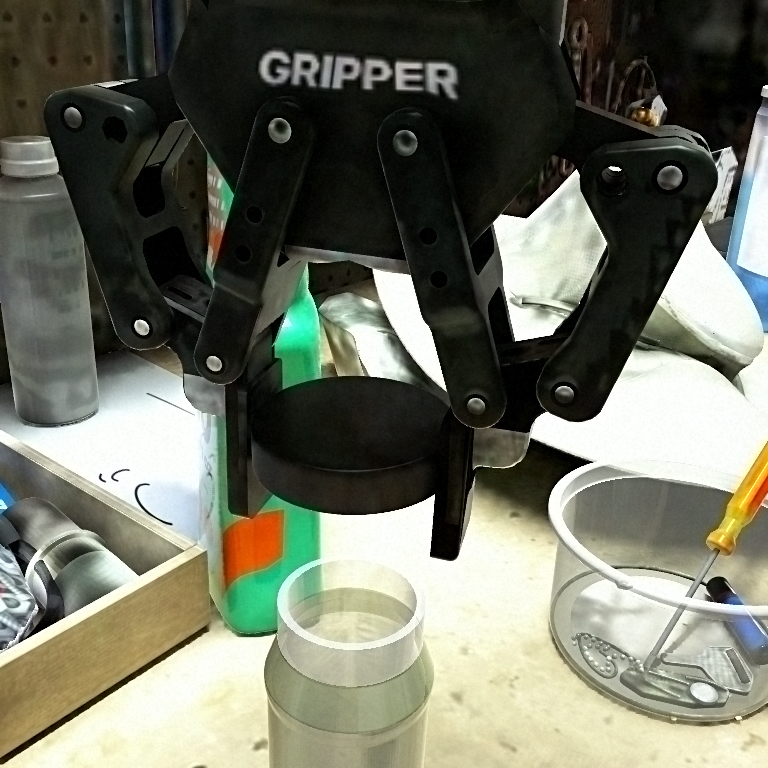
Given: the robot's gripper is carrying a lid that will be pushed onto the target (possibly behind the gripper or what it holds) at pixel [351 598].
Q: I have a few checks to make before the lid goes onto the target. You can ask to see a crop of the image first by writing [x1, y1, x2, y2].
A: [150, 250, 600, 700]
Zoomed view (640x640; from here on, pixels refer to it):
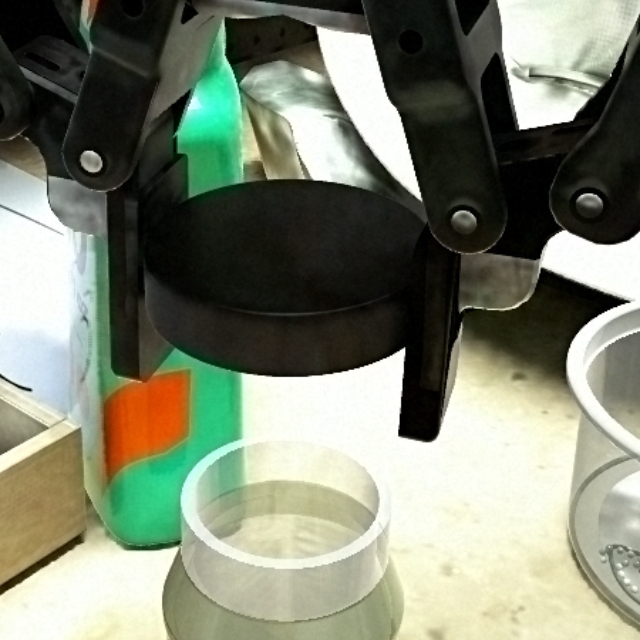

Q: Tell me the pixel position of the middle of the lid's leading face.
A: x=290, y=296

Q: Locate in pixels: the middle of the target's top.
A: x=287, y=495

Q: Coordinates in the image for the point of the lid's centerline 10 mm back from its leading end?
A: x=290, y=245

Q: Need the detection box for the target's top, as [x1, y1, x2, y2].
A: [182, 433, 391, 568]

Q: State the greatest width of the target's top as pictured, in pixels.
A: 210

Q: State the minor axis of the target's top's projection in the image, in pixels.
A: 135

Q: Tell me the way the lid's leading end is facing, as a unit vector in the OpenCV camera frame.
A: [-0.02, 0.90, 0.43]

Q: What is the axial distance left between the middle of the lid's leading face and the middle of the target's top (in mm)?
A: 45

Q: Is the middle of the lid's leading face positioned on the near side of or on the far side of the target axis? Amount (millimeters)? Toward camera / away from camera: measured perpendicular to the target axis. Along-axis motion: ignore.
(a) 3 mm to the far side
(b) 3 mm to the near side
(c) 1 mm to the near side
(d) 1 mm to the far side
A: b

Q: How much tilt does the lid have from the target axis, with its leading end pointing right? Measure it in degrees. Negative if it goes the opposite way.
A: 1

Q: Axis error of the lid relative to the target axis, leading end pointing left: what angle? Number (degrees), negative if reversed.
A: -1

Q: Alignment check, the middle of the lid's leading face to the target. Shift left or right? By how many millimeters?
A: 1 mm right

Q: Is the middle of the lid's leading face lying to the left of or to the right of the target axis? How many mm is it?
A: 1 mm left

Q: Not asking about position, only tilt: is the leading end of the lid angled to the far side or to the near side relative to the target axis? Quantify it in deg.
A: 1 degree to the far side

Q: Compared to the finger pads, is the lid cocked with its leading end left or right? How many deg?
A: 1 degree right

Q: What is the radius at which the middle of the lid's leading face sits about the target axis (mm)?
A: 3
